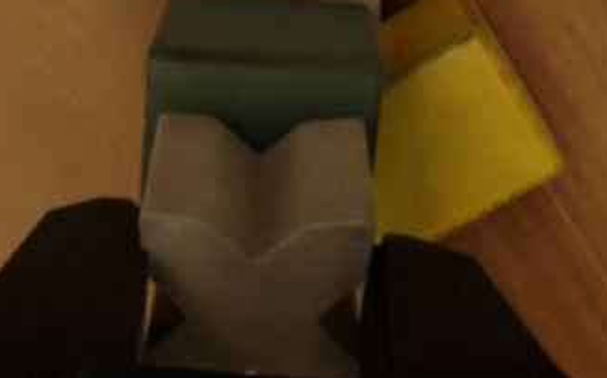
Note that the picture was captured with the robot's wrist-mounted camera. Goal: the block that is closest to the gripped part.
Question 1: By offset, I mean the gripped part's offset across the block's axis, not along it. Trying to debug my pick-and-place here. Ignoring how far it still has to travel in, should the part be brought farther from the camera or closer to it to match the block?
Closer
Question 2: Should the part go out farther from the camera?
No
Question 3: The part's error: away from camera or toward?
Away from the camera.
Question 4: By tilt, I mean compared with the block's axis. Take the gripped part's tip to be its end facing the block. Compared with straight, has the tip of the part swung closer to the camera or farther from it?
closer
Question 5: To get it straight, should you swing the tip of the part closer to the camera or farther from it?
farther
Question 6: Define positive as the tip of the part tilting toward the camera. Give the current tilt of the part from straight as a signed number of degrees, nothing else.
6
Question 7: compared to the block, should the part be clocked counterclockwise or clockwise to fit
clockwise
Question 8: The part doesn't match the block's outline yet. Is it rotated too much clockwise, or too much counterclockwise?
It's rotated too much counterclockwise.
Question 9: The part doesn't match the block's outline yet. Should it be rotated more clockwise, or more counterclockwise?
It should be rotated more clockwise.
